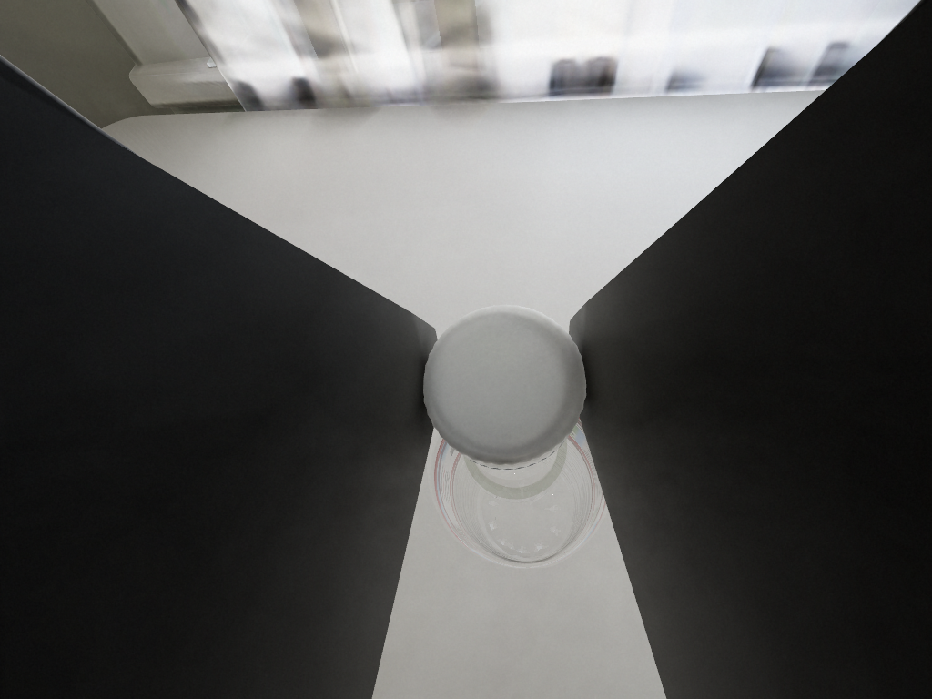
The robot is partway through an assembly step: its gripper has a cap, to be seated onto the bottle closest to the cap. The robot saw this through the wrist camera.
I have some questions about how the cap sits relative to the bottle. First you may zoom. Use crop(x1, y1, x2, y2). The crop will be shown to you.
crop(330, 260, 630, 560)
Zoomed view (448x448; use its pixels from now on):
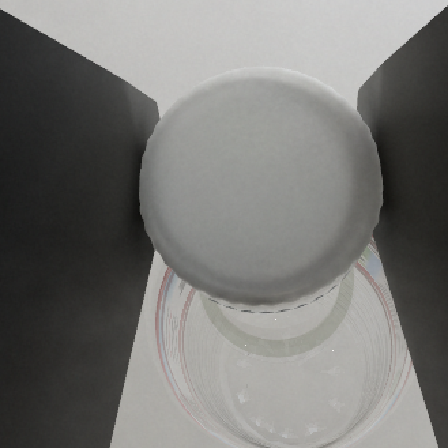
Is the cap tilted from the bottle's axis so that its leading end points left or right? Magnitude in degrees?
0 degrees
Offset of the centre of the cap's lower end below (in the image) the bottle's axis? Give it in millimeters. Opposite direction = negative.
-0.1
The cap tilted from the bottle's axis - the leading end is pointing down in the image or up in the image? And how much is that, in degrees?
8 degrees up
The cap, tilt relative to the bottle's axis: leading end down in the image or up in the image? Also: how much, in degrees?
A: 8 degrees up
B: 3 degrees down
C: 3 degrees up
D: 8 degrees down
A
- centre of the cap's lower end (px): (262, 203)
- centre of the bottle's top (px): (274, 273)
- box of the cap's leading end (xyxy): [158, 104, 370, 313]
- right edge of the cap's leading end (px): (371, 198)
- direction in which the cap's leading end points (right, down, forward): [0.13, 0.31, 0.94]
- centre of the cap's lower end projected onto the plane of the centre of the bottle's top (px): (272, 273)
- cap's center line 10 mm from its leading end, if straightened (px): (258, 174)
